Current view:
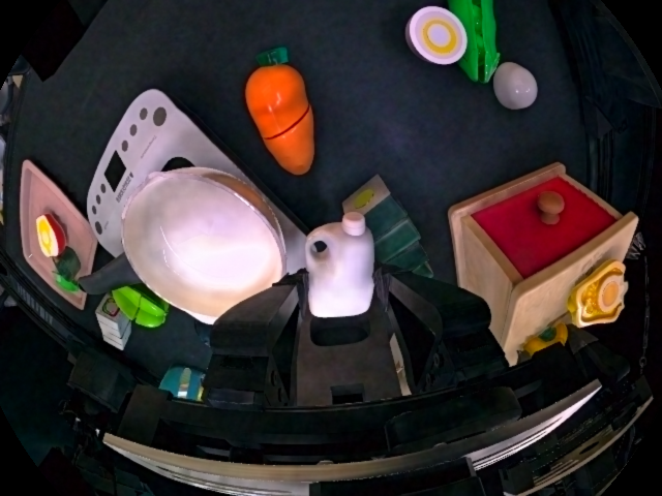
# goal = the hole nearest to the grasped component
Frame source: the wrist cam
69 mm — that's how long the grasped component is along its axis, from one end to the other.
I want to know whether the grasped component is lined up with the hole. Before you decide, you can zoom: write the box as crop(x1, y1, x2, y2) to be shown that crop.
crop(240, 180, 430, 370)
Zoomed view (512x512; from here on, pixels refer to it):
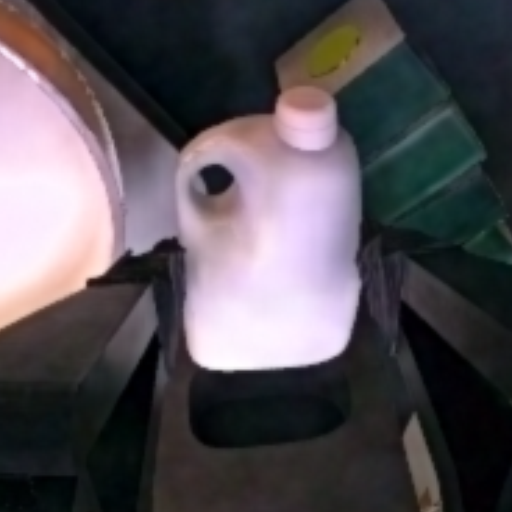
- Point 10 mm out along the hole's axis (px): [267, 378]
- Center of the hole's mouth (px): [269, 398]

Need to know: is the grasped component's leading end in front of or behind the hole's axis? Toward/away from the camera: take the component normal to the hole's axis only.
Behind

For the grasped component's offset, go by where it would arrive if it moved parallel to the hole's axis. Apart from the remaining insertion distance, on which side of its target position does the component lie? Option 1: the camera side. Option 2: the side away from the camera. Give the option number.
2
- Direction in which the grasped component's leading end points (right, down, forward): [0.00, 0.79, 0.61]

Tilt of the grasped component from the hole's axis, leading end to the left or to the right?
Left

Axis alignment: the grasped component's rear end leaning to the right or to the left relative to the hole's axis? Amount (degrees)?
Right, 4 degrees
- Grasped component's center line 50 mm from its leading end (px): [272, 174]
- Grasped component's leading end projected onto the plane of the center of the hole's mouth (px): [270, 382]
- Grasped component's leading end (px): [267, 329]
